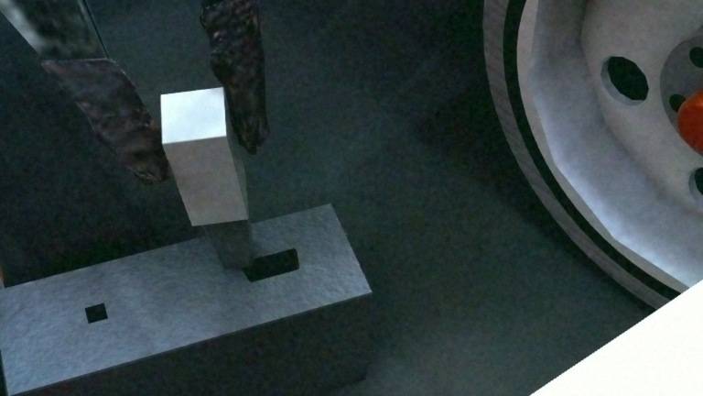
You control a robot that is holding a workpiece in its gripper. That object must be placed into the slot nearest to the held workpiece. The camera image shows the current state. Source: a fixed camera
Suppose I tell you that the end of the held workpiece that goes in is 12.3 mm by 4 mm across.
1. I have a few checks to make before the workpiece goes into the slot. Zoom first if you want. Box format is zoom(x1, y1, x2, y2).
zoom(120, 100, 360, 340)
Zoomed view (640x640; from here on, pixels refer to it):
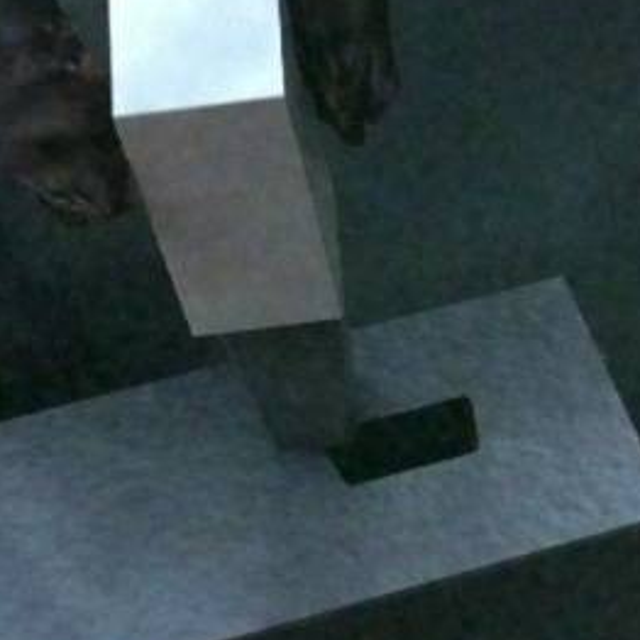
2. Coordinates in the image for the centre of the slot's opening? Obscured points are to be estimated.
(403, 441)
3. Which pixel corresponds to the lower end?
(316, 434)
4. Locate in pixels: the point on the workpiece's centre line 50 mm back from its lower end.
(230, 154)
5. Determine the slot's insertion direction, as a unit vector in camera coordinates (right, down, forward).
[-0.04, 0.64, 0.77]
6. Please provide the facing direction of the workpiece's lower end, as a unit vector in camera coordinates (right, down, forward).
[0.04, 0.50, 0.87]
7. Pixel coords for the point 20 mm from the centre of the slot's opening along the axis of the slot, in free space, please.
(398, 309)
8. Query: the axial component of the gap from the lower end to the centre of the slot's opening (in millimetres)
2 mm
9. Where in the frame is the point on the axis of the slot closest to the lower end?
(403, 428)
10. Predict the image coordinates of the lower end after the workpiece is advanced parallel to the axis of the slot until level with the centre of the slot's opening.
(317, 447)
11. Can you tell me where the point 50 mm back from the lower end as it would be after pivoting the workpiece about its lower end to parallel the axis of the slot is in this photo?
(286, 65)
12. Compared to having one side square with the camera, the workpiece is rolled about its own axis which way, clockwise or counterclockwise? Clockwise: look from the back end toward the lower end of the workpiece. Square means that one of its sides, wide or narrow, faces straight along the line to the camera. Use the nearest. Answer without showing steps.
clockwise
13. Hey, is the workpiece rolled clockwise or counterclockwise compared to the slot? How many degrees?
clockwise, 13°
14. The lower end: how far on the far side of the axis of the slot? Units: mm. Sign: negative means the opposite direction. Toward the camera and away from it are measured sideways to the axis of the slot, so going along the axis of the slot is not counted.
0
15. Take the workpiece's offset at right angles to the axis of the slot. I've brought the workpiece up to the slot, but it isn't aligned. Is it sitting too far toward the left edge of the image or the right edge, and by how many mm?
The left edge, 8 mm
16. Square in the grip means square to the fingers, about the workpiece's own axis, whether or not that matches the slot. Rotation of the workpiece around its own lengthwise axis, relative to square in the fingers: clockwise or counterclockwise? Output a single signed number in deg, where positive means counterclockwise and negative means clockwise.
-15
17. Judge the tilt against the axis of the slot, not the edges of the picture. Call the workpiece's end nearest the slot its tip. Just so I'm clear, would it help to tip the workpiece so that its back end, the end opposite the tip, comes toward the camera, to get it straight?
No
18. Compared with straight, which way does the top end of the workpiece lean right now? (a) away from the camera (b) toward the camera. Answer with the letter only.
b
